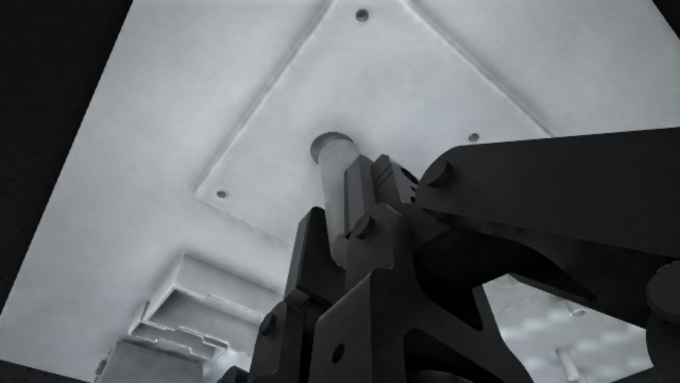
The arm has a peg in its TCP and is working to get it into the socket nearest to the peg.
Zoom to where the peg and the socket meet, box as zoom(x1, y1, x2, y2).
zoom(290, 100, 400, 210)
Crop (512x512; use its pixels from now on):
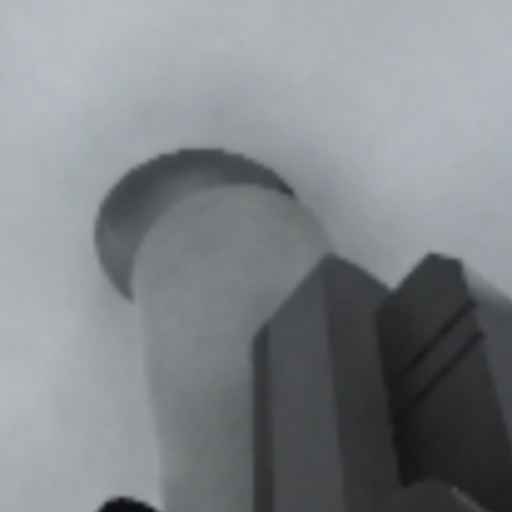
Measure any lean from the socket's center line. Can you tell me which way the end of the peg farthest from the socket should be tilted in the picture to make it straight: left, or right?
Left
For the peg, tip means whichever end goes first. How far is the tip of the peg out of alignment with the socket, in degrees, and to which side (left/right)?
6 degrees, left
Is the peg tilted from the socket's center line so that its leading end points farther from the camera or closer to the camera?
Farther
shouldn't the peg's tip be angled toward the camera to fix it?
yes
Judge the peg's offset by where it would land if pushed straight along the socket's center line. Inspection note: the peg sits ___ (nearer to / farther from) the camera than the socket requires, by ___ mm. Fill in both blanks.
Nearer to, 2.2 mm
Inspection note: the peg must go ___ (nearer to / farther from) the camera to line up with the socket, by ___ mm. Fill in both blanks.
Farther from, 2.2 mm
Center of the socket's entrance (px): (201, 241)
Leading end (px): (234, 275)
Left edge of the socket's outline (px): (95, 241)
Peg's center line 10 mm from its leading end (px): (249, 341)
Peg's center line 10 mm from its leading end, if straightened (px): (236, 356)
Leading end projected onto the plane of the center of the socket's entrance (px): (233, 218)
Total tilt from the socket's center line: 10°
